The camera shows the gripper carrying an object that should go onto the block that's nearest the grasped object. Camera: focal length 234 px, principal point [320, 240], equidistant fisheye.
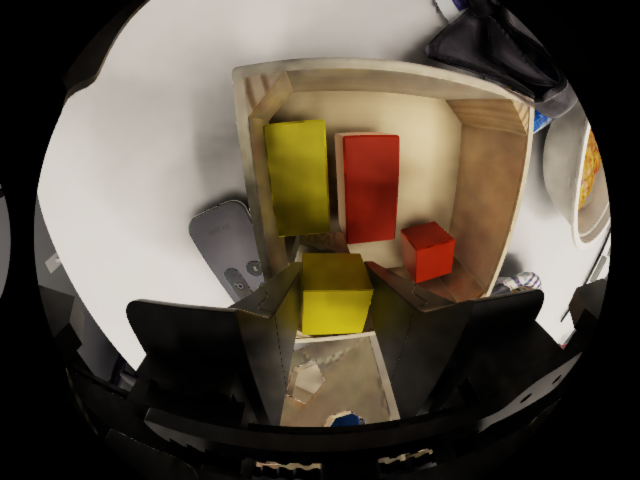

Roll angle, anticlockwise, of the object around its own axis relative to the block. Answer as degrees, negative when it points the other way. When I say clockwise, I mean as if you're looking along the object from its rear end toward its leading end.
13
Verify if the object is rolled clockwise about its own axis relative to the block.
No
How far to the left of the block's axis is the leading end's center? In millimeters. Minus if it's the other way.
-5.3
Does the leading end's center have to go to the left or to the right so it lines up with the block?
Left
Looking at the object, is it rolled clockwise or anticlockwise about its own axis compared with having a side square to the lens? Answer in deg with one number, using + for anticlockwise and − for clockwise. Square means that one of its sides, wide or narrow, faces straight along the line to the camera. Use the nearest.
-13
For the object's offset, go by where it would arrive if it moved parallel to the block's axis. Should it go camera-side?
No.
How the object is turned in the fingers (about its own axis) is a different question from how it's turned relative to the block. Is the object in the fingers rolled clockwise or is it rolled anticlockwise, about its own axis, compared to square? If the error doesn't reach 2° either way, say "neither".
Clockwise
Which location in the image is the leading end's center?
[329, 275]
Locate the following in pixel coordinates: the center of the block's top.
[318, 270]
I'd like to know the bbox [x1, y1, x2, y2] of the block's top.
[287, 243, 351, 293]
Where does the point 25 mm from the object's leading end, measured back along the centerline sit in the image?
[335, 311]
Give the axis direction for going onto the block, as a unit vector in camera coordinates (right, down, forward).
[-0.07, -0.48, 0.87]
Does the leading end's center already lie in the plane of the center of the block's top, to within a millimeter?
No
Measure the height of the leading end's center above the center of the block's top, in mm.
11.0 mm
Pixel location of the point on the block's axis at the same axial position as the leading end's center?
[320, 282]
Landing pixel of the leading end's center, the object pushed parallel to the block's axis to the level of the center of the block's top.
[327, 264]
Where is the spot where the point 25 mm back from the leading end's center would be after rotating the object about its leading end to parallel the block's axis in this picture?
[335, 310]
